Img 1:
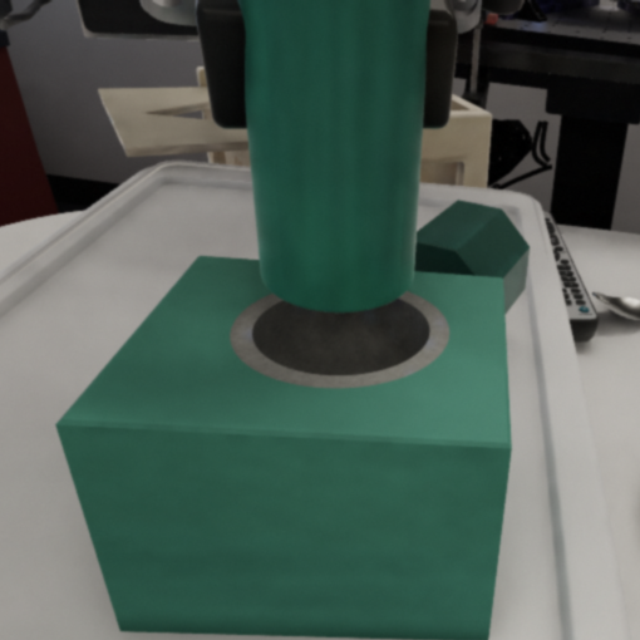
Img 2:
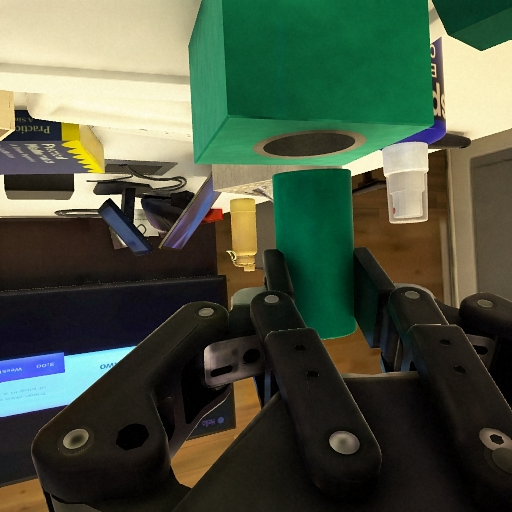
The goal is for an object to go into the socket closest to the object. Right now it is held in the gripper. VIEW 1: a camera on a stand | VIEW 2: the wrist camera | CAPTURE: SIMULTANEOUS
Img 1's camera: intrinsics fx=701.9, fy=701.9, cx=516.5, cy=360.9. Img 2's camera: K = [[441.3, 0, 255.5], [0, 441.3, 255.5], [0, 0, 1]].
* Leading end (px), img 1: (339, 272)
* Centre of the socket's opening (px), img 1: (343, 328)
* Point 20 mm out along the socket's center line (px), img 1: (340, 235)
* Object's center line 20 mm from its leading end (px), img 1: (337, 177)
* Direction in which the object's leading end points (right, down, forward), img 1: [-0.14, 0.79, 0.60]
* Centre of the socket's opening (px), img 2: (308, 145)
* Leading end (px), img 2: (311, 172)
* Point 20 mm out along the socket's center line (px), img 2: (311, 198)
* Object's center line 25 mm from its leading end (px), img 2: (314, 239)
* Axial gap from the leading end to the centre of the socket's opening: 0.011 m
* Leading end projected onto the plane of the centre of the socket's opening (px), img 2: (309, 143)
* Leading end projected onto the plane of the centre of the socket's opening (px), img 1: (341, 320)
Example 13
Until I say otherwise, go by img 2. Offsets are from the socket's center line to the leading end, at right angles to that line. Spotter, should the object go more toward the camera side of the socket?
No
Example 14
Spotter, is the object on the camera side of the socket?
Yes
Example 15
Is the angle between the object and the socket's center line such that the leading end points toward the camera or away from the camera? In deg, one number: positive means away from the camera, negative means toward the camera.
-6
